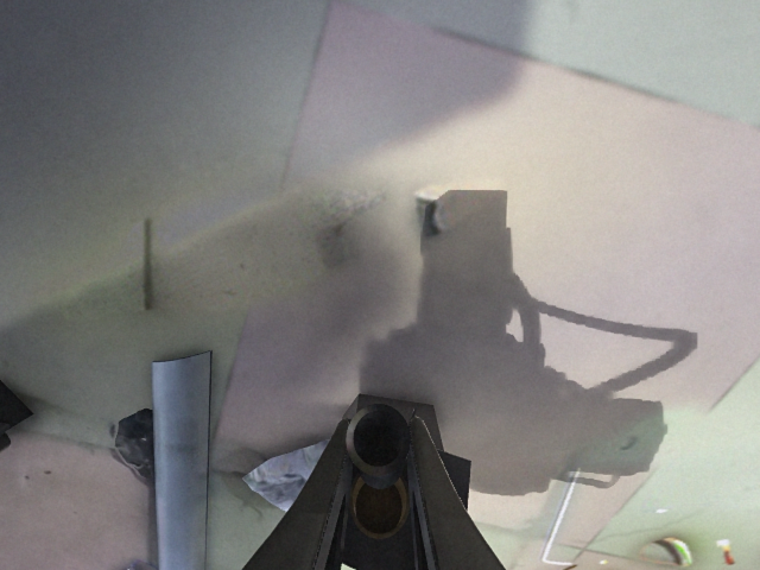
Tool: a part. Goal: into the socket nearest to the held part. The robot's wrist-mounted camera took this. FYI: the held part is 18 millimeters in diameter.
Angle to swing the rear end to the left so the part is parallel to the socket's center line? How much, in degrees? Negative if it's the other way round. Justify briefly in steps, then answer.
Leading end at (380, 459)
30 mm back along its center line: (378, 441)
If it were straight, that would be at (382, 435)
The difference has a component of 3.5 px to the left
At about 3.37 px/mm, that's 3.5 / 3.37 = 1.0 mm
Its rear end leans asin(1.0 / 30) = 2° that way, so its leading end points to the right
Answer: -2

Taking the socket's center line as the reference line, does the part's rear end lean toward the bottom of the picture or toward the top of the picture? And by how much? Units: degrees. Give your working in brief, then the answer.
Leading end at (380, 459)
30 mm back along its center line: (378, 441)
If it were straight, that would be at (382, 435)
The difference has a component of 6.2 px toward the bottom of the picture
At about 3.72 px/mm, that's 6.2 / 3.72 = 1.7 mm
Its rear end leans asin(1.7 / 30) = 3° that way, so its leading end points toward the top of the picture
Answer: down, 3°

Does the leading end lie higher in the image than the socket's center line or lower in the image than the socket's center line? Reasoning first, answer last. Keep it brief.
Leading end at (380, 459), socket at (379, 497)
Gap along the axis ≈ 1.7 mm
Pushed straight in, it lands at (380, 460)
Its miss has a component of 37.1 px toward the top of the picture
Scale that way ≈ 3.28 px/mm
Offset = 37.1 / 3.28 = 11.3 mm
Answer: higher
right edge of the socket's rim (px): (406, 497)
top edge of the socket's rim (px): (379, 466)
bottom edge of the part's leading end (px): (380, 489)
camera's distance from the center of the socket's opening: 12.3 cm
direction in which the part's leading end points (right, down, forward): [0.02, 0.65, 0.76]
